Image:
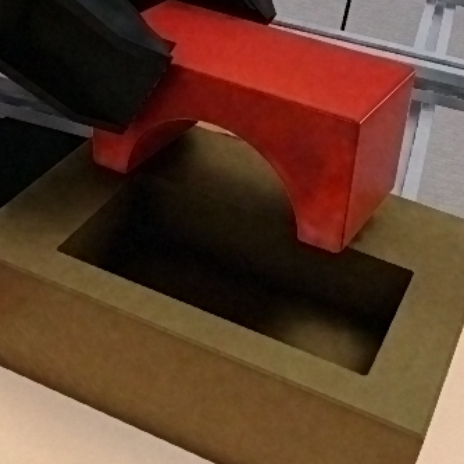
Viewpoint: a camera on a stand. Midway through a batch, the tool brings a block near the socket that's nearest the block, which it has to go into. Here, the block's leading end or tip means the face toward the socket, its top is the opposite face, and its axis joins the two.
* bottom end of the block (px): (243, 177)
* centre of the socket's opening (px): (240, 261)
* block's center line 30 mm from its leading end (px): (250, 50)
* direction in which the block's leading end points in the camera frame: [-0.07, 0.83, 0.55]
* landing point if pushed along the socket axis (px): (241, 191)

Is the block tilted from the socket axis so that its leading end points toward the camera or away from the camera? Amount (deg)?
toward, 2 degrees

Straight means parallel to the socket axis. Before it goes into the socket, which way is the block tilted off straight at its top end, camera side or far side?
Far side

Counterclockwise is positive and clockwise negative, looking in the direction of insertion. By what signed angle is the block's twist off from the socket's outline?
-6°

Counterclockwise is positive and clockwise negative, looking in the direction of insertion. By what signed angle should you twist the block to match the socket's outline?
+6°

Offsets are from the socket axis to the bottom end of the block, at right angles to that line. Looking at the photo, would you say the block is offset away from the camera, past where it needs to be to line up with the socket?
Yes

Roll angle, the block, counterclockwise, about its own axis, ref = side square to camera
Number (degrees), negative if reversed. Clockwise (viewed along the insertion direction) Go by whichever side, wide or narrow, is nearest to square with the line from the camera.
-29
